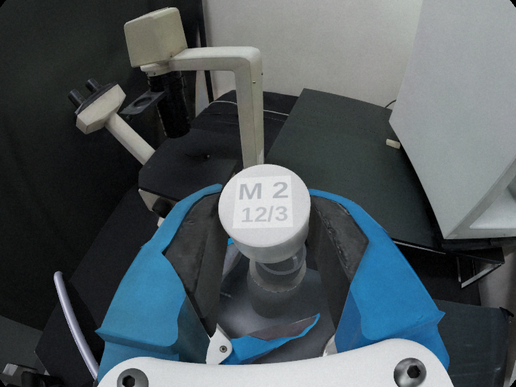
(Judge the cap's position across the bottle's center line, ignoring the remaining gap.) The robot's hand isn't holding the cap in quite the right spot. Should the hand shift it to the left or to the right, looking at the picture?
It should shift it to the right.
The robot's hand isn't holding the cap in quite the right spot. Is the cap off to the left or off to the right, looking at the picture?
It's off to the left.
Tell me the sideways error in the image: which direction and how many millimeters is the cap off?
Left, 8.6 mm
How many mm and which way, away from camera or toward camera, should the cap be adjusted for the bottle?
3.3 mm away from the camera.
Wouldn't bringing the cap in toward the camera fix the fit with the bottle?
No
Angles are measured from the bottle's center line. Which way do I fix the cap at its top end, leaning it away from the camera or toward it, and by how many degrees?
Away from the camera, 11°
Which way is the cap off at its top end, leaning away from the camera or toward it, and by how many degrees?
Toward the camera, 11°
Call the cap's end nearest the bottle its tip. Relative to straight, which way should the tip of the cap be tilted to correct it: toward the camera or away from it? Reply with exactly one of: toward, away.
toward
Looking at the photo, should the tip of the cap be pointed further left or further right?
It should be pointed further left.
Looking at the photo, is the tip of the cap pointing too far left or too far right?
It's pointing too far right.
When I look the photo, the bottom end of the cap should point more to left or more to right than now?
left
